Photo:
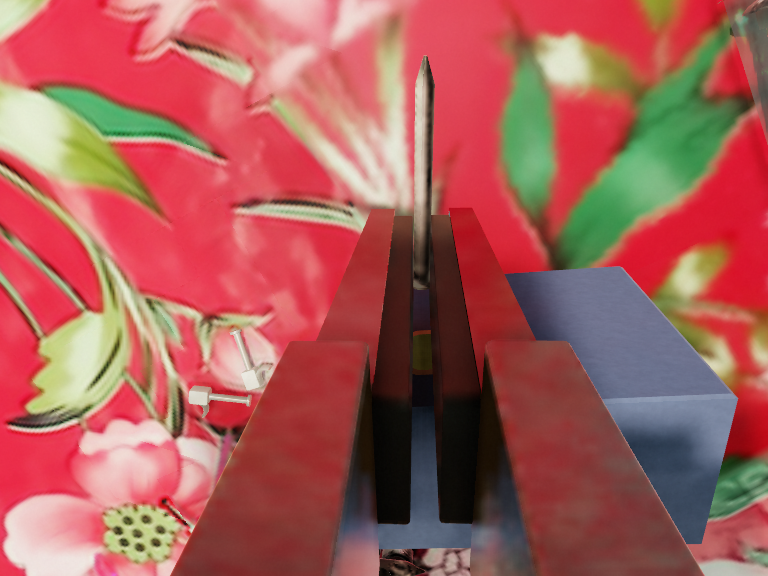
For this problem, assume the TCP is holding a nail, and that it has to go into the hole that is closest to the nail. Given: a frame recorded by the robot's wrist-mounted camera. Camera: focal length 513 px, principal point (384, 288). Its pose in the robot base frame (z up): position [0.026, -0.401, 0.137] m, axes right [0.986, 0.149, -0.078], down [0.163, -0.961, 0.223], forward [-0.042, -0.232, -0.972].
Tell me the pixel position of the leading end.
(421, 283)

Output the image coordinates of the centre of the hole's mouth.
(427, 350)

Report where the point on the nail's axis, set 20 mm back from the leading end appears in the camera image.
(423, 166)

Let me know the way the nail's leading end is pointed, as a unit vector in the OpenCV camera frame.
[0.02, 0.84, 0.54]

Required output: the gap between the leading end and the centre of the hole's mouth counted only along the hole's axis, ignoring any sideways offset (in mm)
7.9

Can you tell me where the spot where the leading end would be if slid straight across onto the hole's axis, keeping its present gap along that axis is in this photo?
(424, 307)

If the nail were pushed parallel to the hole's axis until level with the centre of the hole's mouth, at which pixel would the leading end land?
(424, 324)

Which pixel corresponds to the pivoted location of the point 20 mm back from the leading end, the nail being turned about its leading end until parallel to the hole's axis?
(412, 162)

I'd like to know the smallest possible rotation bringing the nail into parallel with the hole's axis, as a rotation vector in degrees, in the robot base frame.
[-6, -3, 5]

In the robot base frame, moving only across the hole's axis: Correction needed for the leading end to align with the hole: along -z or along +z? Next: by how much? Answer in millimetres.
8.0 mm +z

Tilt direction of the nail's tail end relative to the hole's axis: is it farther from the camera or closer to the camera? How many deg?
6 deg closer

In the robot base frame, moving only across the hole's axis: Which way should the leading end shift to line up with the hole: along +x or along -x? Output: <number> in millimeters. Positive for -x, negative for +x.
-0.8

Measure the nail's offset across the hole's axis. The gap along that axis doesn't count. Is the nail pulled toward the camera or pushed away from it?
pushed

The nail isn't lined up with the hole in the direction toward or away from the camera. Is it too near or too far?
Too far

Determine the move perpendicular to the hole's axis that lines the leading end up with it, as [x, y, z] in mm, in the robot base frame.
[0.8, -1.8, 8.0]

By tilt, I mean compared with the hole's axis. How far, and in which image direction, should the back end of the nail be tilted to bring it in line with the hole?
5° to the left

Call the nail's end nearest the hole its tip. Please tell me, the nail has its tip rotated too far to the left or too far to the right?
Too far to the left.

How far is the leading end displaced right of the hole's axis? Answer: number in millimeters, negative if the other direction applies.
-0.1
